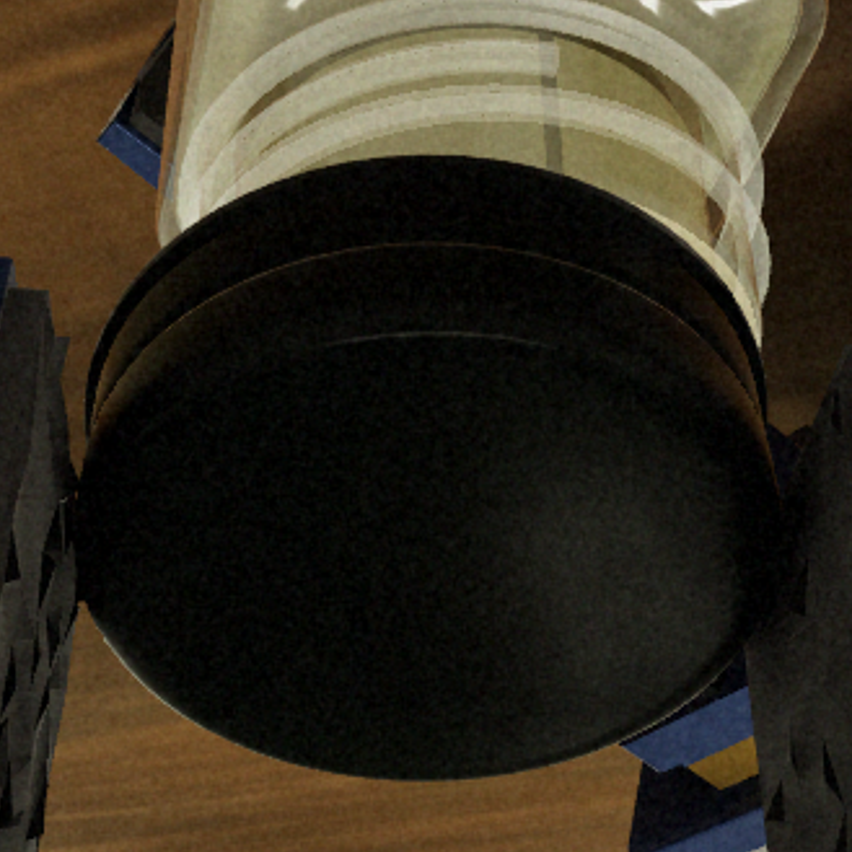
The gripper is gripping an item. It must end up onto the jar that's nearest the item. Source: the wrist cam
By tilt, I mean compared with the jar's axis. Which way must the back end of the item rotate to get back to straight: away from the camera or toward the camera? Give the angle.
Away from the camera, 12°
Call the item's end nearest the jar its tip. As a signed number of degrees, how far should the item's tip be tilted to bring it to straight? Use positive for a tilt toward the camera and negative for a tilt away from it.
+12°
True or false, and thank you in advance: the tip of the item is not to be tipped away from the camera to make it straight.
True
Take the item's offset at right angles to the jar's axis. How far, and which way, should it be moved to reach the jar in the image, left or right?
3.2 mm right
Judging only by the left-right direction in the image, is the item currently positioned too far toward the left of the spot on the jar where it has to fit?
Yes
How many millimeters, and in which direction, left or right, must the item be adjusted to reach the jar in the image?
3.2 mm, right
